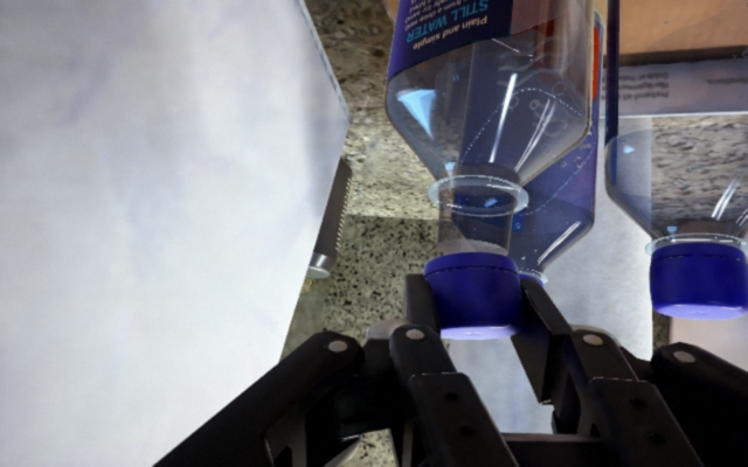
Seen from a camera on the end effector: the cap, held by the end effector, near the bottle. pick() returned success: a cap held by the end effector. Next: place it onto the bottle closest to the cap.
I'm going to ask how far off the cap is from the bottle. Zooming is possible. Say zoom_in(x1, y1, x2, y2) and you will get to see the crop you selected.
zoom_in(390, 180, 550, 340)
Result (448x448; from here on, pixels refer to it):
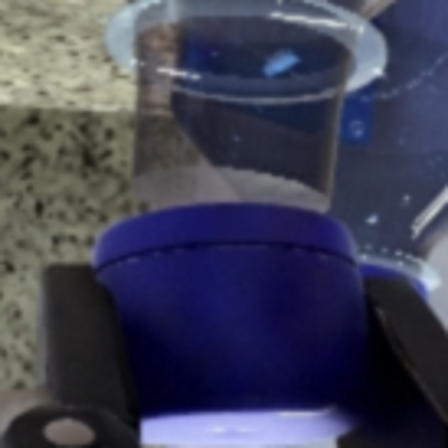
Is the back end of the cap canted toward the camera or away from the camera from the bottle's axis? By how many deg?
toward, 1.3°
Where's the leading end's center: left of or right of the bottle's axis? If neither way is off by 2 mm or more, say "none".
none
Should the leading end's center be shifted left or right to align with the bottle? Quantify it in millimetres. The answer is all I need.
right, 0.4 mm
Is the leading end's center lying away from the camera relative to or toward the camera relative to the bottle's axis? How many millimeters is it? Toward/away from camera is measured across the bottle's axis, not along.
toward, 1.5 mm
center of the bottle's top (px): (228, 198)
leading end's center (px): (221, 238)
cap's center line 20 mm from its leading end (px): (229, 414)
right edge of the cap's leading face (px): (352, 235)
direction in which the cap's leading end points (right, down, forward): [0.01, -0.94, 0.33]
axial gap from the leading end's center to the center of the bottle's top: 5.3 mm
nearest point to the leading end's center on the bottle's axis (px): (223, 242)
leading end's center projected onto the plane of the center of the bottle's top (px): (225, 194)
